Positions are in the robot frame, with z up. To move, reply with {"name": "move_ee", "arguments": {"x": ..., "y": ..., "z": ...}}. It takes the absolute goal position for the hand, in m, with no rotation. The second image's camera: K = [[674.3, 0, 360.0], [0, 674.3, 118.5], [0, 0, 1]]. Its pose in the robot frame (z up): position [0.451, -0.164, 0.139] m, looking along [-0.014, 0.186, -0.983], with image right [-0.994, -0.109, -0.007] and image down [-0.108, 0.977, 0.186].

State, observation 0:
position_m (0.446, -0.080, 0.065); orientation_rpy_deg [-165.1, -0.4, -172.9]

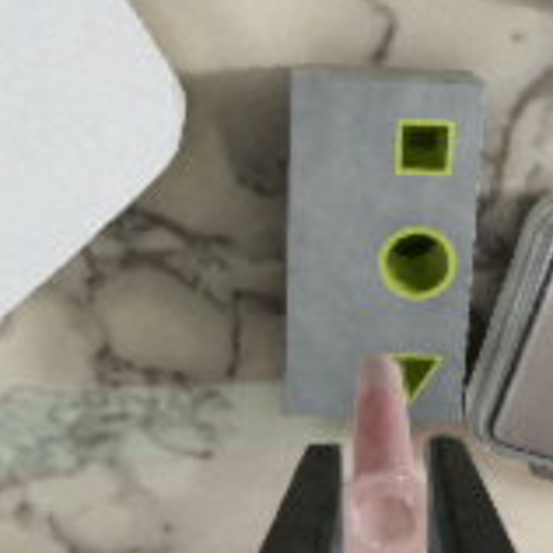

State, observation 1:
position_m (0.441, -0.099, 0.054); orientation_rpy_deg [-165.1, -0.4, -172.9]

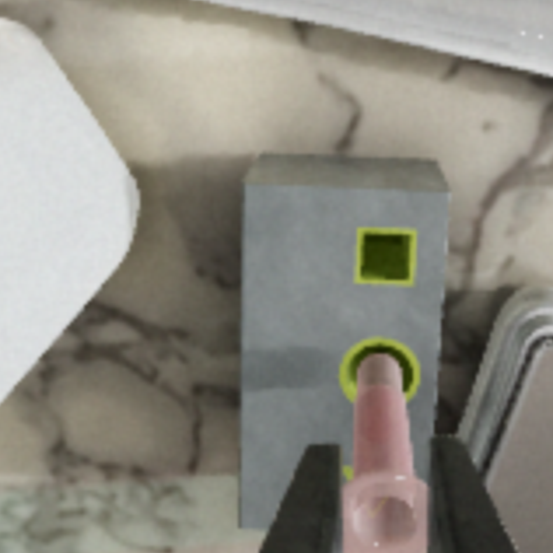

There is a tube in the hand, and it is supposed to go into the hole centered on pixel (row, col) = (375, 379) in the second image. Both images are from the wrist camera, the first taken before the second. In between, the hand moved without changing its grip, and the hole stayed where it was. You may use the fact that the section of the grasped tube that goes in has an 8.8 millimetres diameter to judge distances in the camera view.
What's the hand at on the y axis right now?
-0.099 m
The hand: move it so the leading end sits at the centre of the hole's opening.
{"name": "move_ee", "arguments": {"x": 0.440, "y": -0.096, "z": 0.049}}
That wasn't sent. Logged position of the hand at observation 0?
(0.446, -0.080, 0.065)
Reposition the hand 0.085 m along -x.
{"name": "move_ee", "arguments": {"x": 0.356, "y": -0.099, "z": 0.054}}
